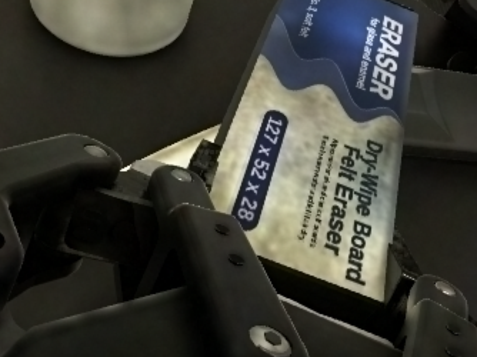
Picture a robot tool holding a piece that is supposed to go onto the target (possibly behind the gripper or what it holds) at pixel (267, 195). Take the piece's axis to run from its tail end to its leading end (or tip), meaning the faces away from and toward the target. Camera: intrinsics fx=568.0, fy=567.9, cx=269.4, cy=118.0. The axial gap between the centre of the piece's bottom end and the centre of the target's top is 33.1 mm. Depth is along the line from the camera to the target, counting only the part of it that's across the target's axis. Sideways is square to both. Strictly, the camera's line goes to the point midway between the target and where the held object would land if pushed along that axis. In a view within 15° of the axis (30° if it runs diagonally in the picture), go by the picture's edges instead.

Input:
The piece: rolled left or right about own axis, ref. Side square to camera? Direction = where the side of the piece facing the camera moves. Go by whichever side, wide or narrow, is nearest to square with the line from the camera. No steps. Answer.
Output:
right
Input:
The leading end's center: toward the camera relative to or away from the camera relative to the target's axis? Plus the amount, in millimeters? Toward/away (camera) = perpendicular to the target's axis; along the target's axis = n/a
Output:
0 mm
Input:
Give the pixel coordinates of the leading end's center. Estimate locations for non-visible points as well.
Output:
(295, 146)
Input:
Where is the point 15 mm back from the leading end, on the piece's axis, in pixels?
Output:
(310, 120)
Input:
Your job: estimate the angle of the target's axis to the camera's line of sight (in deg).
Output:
36.0°
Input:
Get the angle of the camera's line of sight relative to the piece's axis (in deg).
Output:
41.6°
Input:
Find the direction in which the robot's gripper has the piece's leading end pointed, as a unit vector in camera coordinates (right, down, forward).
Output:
[-0.29, 0.62, 0.73]
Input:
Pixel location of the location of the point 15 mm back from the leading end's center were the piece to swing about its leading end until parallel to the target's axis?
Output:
(311, 120)
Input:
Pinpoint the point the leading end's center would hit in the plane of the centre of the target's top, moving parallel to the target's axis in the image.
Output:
(267, 194)
